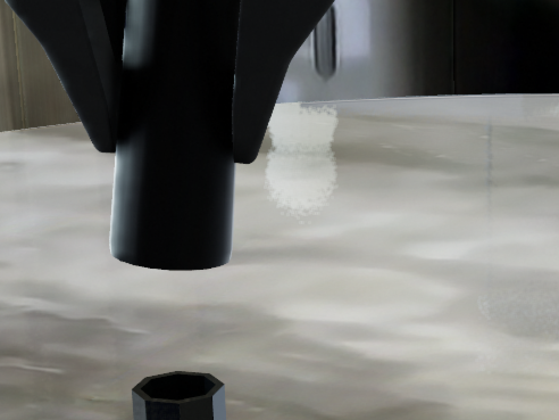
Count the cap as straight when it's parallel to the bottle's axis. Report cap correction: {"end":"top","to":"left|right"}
{"end":"top","to":"left"}

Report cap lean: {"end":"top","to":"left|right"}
{"end":"top","to":"right"}

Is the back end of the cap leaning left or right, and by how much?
Right, 6°
